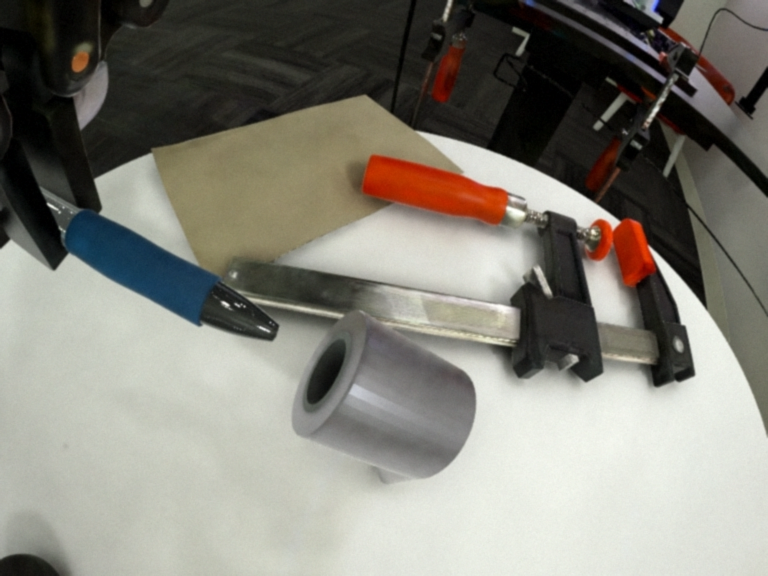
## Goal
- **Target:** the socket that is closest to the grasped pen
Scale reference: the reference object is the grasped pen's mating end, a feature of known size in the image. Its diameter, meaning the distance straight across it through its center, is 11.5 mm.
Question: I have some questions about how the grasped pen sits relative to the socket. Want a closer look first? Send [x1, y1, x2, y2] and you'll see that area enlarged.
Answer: [110, 170, 450, 510]
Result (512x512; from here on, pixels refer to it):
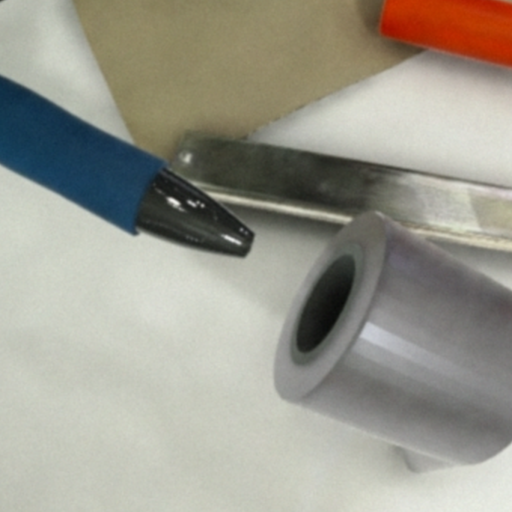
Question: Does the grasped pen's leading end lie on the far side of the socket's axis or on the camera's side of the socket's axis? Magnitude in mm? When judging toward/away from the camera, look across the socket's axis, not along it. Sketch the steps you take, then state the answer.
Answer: Leading end at (251, 247), socket at (324, 302)
Gap along the axis ≈ 15.6 mm
Pushed straight in, it lands at (345, 297)
Its miss has a component of 16.8 px towards the camera
Scale that way ≈ 2.25 px/mm
Offset = 16.8 / 2.25 = 7.5 mm
Answer: Camera's side, 7.5 mm
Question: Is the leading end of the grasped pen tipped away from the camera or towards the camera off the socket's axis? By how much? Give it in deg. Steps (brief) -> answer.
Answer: If it were straight, the grasped pen would be seen about 80° from end-on
It's seen about 93° from end-on
Its tail end leans 93 - 80 = 13° away from the camera, so its leading end points towards the camera
Answer: Towards, 13°
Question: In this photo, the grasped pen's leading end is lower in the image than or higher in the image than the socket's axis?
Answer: Higher
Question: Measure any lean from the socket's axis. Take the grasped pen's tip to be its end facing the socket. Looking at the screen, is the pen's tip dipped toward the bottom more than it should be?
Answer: No
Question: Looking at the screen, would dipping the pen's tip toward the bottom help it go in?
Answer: Yes
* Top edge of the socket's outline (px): (349, 254)
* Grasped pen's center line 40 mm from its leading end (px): (18, 127)
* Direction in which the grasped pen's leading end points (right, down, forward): [0.89, 0.42, 0.15]
